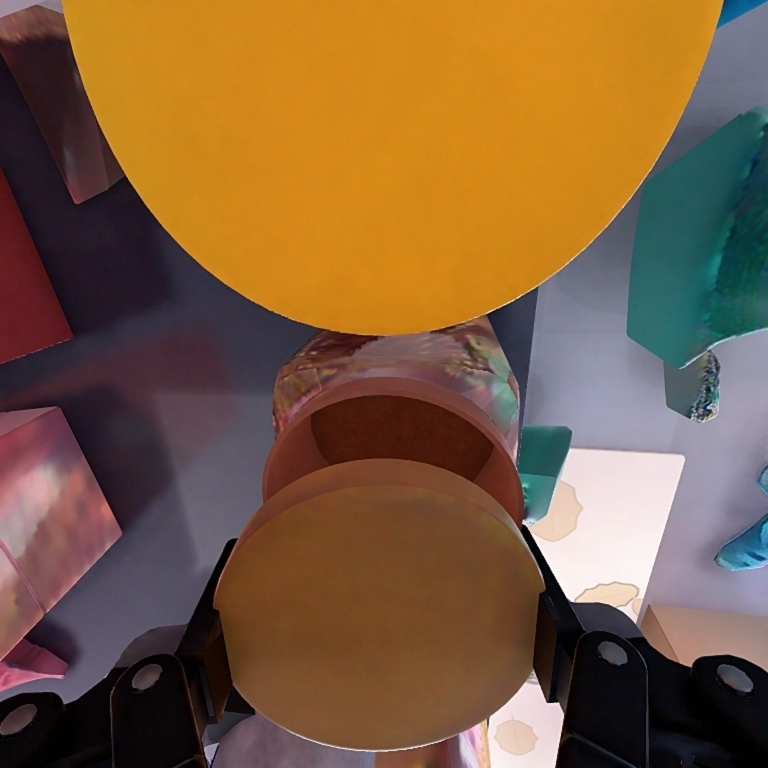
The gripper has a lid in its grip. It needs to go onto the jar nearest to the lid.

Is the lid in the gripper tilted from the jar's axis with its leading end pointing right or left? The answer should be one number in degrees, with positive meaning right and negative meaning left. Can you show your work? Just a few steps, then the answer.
Leading end at (381, 596)
10 mm back along its center line: (381, 629)
If it were straight, that would be at (375, 632)
The difference has a component of 5.5 px right
At about 4.24 px/mm, that's 5.5 / 4.24 = 1.3 mm
Its rear end leans asin(1.3 / 10) = 7° that way, so its leading end points left
Final answer: -7
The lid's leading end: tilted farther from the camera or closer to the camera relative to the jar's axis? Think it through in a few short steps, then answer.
Leading end at (381, 596)
10 mm back along its center line: (381, 629)
If it were straight, that would be at (375, 632)
The difference has a component of 3.7 px closer to the camera
At about 2.87 px/mm, that's 3.7 / 2.87 = 1.3 mm
Its rear end leans asin(1.3 / 10) = 7° that way, so its leading end points farther from the camera
Final answer: Farther
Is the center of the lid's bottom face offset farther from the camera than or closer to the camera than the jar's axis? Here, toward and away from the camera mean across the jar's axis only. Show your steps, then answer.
Leading end at (381, 596), jar at (388, 509)
Gap along the axis ≈ 16.8 mm
Pushed straight on, it lands at (388, 548)
Its miss has a component of 38.3 px farther from the camera
Scale that way ≈ 2.69 px/mm
Offset = 38.3 / 2.69 = 14.2 mm
Final answer: Farther
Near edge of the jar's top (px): (406, 390)
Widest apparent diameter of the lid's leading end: 306 px
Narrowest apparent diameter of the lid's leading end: 249 px
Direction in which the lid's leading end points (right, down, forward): [-0.03, -0.28, 0.96]
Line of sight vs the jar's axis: 40 degrees
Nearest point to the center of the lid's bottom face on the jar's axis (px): (381, 554)
